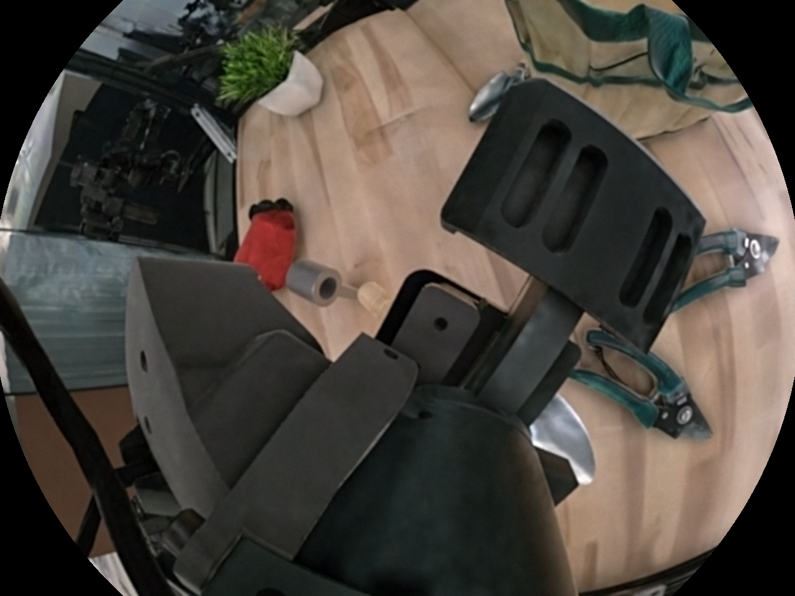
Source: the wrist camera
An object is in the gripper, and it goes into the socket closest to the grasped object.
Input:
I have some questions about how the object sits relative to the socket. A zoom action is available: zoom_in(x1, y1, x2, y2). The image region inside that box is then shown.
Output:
zoom_in(290, 200, 430, 340)
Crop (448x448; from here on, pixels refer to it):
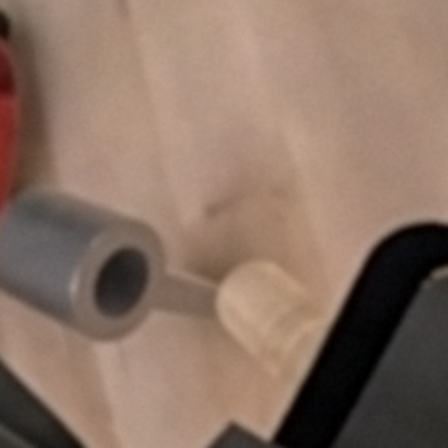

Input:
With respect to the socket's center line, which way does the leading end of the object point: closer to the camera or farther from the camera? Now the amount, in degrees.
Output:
11° farther

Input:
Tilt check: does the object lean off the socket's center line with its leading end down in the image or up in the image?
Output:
Up
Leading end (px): (242,288)
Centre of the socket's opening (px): (122,282)
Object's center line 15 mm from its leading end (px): (283,325)
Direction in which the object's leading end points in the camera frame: [-0.62, -0.51, 0.60]
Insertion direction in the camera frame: [-0.83, -0.33, 0.45]

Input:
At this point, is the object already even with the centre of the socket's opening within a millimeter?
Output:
No
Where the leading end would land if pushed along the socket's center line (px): (141,247)
